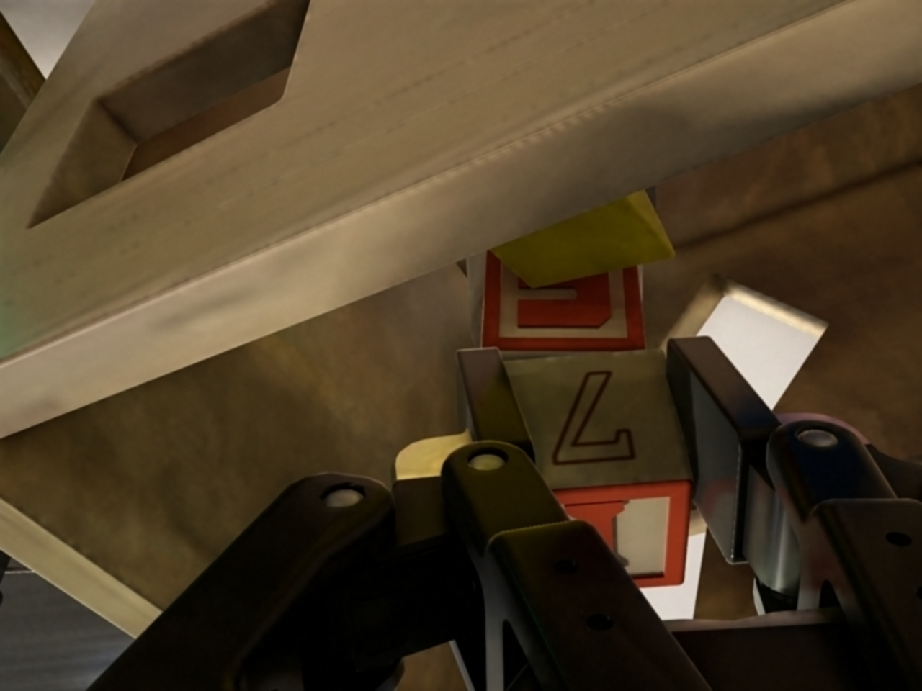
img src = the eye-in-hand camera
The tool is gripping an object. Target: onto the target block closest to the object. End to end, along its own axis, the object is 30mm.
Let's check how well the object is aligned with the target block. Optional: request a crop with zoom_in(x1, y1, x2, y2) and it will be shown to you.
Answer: zoom_in(380, 240, 800, 660)
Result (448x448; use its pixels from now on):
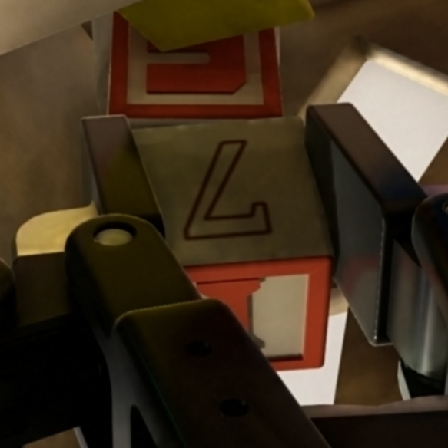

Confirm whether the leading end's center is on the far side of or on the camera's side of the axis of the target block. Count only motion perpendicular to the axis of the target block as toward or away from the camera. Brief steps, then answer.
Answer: Leading end at (213, 180), target block at (193, 176)
Gap along the axis ≈ 3.0 mm
Pushed straight on, it lands at (212, 167)
Its miss has a component of 7.9 px towards the camera
Scale that way ≈ 3.71 px/mm
Offset = 7.9 / 3.71 = 2.1 mm
So: Camera's side

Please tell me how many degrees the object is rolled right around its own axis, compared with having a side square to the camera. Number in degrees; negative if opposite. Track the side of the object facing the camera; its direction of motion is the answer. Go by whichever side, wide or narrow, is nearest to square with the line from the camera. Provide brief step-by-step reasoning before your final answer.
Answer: Across its leading end, its midline runs from (127, 187) to (299, 173)
Square to the camera, that would run from (128, 191) to (299, 169)
So it's rolled about 4° right
So: 4

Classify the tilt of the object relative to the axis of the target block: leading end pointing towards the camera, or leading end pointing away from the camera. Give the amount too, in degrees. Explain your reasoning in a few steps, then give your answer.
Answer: Leading end at (213, 180)
20 mm back along its center line: (225, 272)
If it were straight, that would be at (216, 274)
The difference has a component of 1.8 px towards the camera
At about 3.67 px/mm, that's 1.8 / 3.67 = 0.5 mm
Its back end leans asin(0.5 / 20) = 1° that way, so its leading end points away from the camera
So: 1° away

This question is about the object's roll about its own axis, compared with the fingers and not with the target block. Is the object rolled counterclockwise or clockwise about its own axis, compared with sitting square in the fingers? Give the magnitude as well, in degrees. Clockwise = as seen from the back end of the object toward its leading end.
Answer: 6° counterclockwise

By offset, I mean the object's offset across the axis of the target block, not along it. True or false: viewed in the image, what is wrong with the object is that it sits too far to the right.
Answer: True

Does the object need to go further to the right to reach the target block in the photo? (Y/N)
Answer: N

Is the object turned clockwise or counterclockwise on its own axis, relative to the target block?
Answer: Counterclockwise

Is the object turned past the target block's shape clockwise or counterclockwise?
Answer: counterclockwise

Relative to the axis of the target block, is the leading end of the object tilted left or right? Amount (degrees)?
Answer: 4° left
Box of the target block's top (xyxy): [106, 116, 285, 230]
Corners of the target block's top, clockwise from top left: (106, 116), (285, 117), (272, 230), (111, 228)
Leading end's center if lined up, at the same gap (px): (193, 189)
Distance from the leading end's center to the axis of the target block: 4.1 mm
